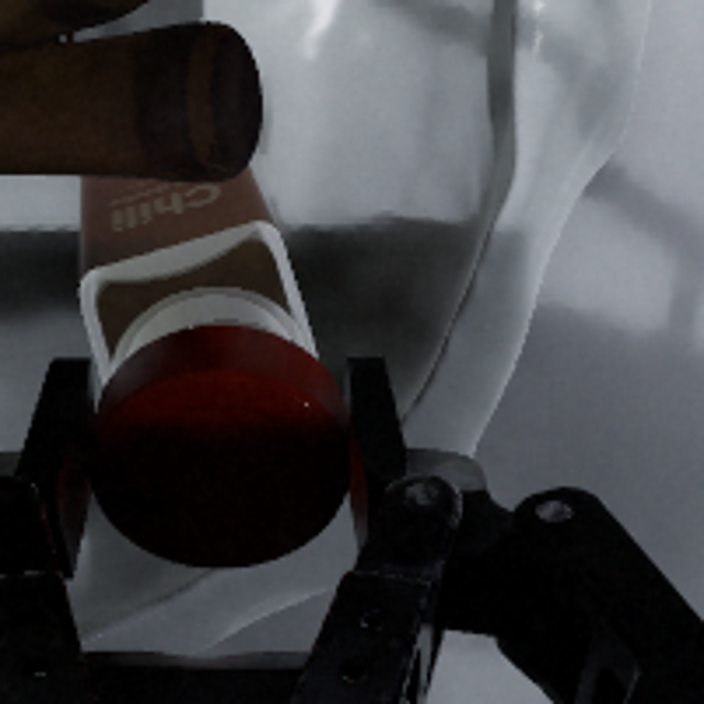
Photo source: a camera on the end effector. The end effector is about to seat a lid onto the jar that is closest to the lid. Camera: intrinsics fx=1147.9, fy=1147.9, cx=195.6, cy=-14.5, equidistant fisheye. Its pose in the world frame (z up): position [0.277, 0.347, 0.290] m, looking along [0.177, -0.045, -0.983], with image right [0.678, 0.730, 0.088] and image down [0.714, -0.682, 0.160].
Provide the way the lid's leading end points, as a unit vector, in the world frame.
[0.03, 0.15, -0.99]
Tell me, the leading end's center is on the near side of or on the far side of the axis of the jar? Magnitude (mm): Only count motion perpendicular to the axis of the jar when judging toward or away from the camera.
0.2 mm to the near side
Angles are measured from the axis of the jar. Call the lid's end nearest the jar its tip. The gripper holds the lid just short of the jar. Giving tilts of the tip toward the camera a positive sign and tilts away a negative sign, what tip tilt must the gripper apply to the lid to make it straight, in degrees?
-3°
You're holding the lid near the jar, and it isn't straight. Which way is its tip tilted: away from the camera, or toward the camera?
toward
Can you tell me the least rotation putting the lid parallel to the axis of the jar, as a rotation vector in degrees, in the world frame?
[-9, 2, 0]
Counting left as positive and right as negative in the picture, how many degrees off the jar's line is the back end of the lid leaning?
8°
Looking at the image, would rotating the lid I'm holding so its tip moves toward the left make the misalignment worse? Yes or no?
No
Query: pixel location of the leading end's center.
(221, 427)
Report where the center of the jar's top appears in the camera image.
(219, 412)
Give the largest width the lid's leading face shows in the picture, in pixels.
250
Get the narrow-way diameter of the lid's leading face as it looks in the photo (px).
196
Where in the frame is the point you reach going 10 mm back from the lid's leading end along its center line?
(220, 461)
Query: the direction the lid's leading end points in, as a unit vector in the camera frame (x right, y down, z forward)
[0.05, -0.24, 0.97]
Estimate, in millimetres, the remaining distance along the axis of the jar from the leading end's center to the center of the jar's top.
5.9 mm
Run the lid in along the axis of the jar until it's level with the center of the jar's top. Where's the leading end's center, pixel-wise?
(218, 411)
